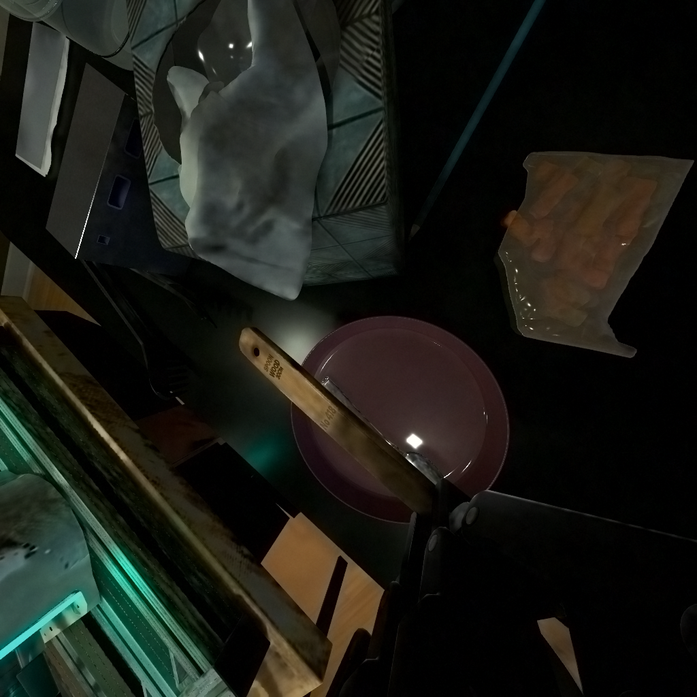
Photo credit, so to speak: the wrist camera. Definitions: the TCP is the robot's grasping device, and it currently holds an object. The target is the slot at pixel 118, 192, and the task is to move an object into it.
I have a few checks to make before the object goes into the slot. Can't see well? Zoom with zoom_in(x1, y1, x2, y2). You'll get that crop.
zoom_in(0, 90, 390, 480)
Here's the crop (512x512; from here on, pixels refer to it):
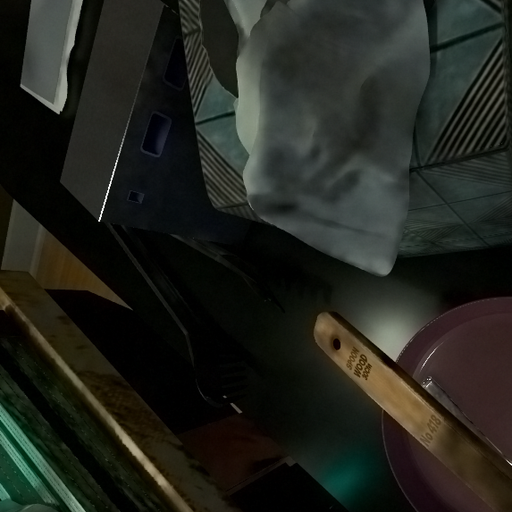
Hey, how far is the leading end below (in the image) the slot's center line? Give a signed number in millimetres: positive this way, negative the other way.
+15.8
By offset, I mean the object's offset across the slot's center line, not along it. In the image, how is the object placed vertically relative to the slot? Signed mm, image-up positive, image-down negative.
-15.8 mm
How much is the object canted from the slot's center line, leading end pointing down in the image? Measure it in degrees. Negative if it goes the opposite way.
+1
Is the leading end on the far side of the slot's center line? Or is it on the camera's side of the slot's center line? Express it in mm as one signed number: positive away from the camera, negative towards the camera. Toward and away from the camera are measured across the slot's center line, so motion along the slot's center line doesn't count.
+12.6
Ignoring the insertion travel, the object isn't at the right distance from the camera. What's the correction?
Bring it closer to the camera.
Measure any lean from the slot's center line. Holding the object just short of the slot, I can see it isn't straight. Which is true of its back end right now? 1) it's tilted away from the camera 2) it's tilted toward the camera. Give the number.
2
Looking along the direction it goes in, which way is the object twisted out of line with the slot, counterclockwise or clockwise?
It's twisted 9° counterclockwise out of line.
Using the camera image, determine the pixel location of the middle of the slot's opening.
(156, 134)
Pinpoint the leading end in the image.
(320, 322)
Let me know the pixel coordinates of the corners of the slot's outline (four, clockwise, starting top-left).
(152, 112), (171, 120), (159, 155), (141, 149)
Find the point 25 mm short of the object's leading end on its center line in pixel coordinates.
(346, 346)
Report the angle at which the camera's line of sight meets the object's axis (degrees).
46
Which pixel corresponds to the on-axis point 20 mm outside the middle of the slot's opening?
(176, 152)
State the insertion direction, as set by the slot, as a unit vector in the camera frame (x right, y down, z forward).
[-0.75, -0.64, 0.15]
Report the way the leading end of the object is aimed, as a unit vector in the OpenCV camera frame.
[-0.74, -0.54, 0.39]
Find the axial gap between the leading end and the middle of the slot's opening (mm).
156.8
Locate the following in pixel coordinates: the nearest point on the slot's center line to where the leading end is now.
(333, 293)
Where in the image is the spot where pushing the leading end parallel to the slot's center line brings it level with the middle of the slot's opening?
(153, 167)
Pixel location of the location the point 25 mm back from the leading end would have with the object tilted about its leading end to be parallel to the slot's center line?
(351, 350)
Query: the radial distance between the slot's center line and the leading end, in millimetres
20.2
